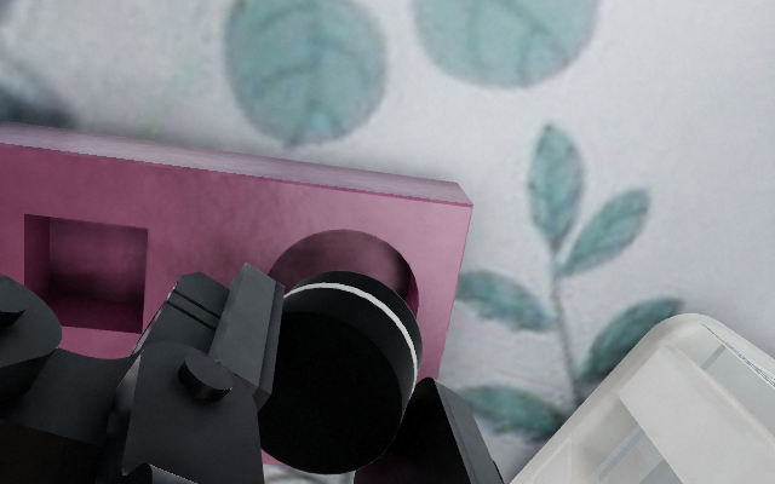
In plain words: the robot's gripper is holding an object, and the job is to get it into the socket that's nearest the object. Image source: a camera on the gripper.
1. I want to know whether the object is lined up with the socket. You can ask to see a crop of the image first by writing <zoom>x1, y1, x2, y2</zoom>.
<zoom>170, 154, 500, 484</zoom>
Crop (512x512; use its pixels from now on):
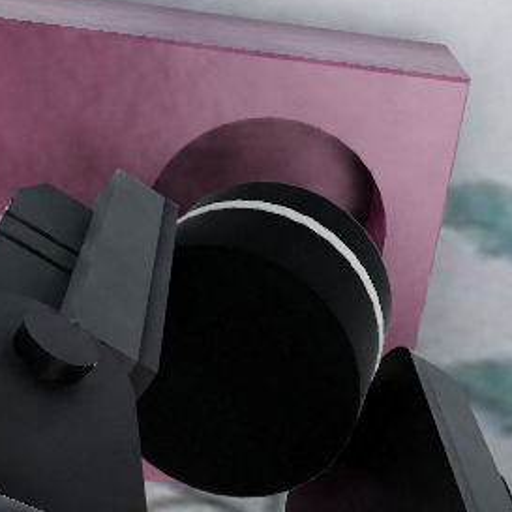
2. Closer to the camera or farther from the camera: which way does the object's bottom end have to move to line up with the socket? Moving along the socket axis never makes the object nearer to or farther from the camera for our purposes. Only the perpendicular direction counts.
Closer
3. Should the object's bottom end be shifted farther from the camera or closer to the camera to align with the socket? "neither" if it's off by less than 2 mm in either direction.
Closer
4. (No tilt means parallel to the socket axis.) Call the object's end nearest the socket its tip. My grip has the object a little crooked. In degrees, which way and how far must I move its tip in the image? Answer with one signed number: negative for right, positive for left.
18.8°
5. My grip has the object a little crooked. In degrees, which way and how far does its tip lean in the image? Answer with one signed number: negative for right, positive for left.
-18.8°
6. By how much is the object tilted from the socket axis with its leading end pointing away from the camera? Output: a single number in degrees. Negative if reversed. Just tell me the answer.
1.5
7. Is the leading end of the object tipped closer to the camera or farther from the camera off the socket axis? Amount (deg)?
Farther, 1.5 degrees
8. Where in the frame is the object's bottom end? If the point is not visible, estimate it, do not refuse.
(279, 286)
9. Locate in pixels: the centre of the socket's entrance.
(265, 232)
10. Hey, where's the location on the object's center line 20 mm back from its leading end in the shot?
(221, 376)
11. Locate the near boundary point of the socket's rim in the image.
(255, 117)
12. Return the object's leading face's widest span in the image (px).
235 px
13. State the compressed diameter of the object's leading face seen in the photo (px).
201 px
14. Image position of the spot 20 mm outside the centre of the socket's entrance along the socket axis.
(272, 312)
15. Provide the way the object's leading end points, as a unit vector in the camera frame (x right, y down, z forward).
[0.23, -0.32, 0.92]
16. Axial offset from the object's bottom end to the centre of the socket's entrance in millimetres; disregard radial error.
7.4 mm
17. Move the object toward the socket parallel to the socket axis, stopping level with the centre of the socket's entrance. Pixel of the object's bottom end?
(276, 257)
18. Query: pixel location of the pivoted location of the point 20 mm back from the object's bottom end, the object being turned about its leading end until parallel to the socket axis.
(288, 379)
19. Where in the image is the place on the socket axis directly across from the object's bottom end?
(267, 259)
